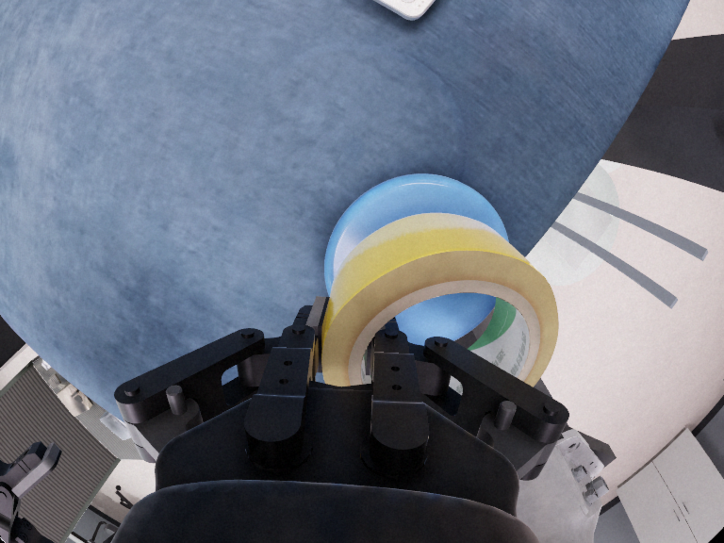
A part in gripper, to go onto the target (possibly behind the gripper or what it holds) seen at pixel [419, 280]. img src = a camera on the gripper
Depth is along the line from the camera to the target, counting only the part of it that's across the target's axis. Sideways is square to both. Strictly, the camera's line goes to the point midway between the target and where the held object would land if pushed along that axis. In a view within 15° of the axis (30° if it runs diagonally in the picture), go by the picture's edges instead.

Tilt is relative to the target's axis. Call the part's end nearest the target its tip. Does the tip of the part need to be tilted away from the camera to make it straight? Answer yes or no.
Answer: yes

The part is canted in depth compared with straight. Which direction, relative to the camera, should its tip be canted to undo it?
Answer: Away from the camera

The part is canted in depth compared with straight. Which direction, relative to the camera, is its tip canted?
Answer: Toward the camera

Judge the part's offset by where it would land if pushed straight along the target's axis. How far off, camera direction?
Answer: 15 mm too far from the camera.

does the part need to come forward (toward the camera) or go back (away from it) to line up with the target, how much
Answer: forward, 15 mm

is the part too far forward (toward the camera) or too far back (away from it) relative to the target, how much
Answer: too far back, 15 mm
